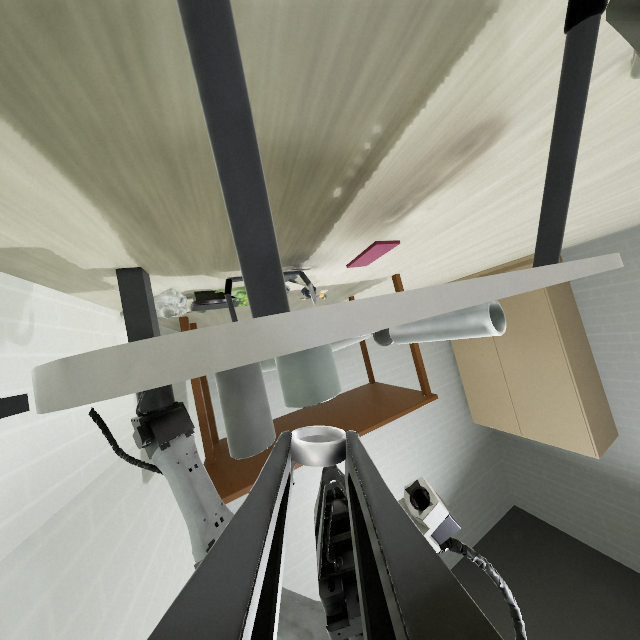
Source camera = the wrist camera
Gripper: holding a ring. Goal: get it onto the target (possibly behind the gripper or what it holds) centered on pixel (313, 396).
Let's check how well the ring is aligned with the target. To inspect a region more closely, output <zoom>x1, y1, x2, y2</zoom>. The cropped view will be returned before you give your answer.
<zoom>260, 370, 380, 490</zoom>
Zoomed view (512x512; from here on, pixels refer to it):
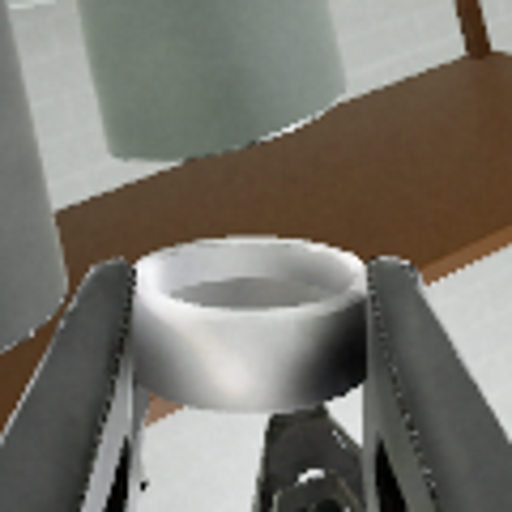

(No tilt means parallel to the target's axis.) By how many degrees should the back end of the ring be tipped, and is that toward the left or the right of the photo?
14.0°, toward the right.

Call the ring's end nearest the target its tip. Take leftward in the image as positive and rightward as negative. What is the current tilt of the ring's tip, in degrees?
-14.0°

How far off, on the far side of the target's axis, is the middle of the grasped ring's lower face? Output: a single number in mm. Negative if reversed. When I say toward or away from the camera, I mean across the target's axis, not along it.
+2.3

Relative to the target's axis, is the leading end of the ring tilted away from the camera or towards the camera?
Away

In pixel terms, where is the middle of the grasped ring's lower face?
(250, 271)

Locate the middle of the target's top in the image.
(228, 110)

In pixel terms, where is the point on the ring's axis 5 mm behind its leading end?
(250, 324)

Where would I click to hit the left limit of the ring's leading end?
(125, 274)

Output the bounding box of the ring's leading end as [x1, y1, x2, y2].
[125, 236, 374, 317]

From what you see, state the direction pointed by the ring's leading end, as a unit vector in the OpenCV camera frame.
[0.00, -0.98, 0.22]

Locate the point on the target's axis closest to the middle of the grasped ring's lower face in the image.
(266, 277)

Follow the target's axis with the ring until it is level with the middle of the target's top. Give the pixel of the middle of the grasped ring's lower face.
(213, 108)

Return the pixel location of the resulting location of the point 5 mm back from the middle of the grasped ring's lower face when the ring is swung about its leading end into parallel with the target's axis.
(261, 319)
